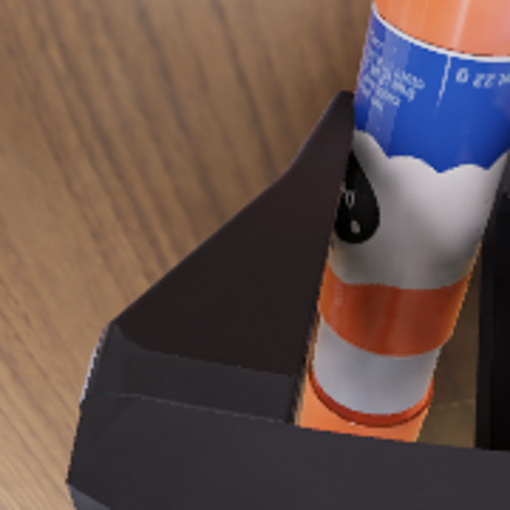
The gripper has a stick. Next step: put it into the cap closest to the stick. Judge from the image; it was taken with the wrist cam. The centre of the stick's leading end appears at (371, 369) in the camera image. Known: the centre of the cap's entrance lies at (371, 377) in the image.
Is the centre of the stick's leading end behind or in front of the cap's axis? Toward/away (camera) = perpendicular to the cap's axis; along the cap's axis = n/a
in front

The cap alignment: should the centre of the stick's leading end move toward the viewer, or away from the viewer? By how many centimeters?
0.43 cm away

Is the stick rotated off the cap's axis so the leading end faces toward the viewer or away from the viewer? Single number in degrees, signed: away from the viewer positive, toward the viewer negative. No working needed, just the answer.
-2

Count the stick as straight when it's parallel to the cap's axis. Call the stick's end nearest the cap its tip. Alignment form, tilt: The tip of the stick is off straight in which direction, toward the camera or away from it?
The tip is off straight by 2° toward the camera.
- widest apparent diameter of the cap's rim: 119 px
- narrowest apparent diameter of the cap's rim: 88 px
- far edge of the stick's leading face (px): (382, 330)
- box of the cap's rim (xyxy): [312, 333, 429, 424]
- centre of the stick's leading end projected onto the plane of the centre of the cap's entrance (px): (366, 391)
